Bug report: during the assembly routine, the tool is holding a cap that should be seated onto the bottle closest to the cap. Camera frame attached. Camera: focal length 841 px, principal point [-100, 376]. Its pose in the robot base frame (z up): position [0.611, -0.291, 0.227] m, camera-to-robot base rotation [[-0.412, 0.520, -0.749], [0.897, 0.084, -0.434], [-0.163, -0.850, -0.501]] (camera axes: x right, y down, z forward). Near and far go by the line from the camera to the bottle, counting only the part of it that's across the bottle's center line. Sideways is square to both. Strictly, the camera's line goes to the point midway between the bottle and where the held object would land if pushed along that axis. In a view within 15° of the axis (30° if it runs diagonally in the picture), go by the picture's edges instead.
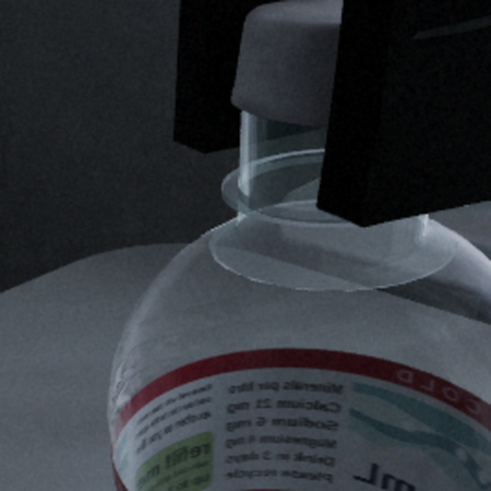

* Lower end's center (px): [343, 101]
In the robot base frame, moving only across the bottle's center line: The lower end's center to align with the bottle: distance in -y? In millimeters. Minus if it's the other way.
0.4
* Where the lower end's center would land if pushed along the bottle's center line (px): [335, 179]
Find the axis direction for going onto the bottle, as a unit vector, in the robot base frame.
[0.00, 0.00, -1.00]
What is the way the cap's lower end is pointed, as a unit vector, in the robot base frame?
[0.05, -0.10, -0.99]
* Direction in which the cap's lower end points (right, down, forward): [0.05, 0.86, 0.51]
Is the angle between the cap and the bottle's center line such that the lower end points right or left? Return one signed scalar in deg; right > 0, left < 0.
-6
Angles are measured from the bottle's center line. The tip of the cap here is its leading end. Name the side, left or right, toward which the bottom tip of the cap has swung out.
left
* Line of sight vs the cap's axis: 78°
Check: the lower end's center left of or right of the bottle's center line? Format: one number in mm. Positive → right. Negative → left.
0.4
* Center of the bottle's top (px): [332, 179]
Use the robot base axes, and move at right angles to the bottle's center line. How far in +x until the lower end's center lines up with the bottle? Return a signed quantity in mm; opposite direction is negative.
-0.1
